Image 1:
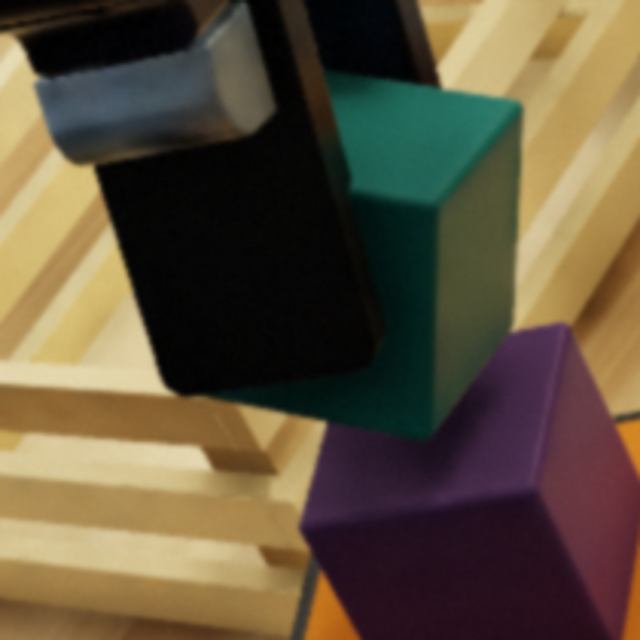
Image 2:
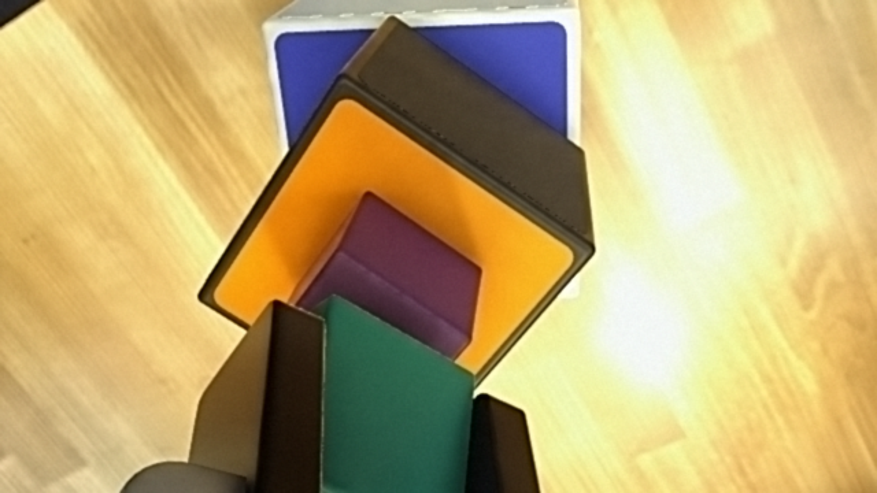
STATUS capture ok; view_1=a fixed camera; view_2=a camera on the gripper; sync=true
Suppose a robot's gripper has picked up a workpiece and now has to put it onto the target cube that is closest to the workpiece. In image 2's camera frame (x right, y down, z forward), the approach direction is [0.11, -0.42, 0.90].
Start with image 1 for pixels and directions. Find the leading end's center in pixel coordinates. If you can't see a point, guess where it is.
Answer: (351, 363)
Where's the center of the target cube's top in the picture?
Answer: (432, 421)
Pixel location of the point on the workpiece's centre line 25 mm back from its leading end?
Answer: (355, 131)
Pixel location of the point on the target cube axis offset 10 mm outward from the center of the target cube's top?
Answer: (395, 349)
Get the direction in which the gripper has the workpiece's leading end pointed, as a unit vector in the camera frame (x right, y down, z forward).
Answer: [0.06, 0.86, 0.50]
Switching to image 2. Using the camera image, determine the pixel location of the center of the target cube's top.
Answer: (361, 352)
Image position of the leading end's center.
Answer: (354, 365)
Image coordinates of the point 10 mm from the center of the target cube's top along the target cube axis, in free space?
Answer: (348, 388)
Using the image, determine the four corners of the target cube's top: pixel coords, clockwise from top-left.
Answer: (336, 247), (475, 341), (383, 445), (251, 361)
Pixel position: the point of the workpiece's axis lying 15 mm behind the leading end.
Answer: (335, 462)
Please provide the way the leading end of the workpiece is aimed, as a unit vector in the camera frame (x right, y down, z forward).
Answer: [0.10, -0.76, 0.64]
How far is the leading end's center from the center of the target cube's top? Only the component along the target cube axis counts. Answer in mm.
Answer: 10.5 mm
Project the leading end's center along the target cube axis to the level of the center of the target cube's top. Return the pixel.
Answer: (367, 328)
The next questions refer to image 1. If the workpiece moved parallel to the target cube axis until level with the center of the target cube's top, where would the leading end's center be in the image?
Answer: (391, 438)
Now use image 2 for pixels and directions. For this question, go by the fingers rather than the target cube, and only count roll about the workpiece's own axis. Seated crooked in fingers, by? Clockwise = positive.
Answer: +7°
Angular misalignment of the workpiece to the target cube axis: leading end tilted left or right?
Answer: Left
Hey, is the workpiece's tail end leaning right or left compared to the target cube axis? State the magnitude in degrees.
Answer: Right, 8°
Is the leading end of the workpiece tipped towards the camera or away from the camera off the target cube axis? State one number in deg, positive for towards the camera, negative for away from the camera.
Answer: 24
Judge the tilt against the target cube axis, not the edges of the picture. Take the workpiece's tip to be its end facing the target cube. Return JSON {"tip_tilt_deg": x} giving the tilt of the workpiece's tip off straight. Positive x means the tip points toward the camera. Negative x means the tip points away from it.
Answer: {"tip_tilt_deg": 24}
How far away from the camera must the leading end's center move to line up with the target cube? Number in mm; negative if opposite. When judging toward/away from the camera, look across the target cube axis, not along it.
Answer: 4.4
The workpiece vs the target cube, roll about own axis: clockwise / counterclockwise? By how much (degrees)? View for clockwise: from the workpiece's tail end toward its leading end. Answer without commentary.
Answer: Clockwise, 8°
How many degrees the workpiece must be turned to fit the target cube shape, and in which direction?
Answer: 8° counterclockwise
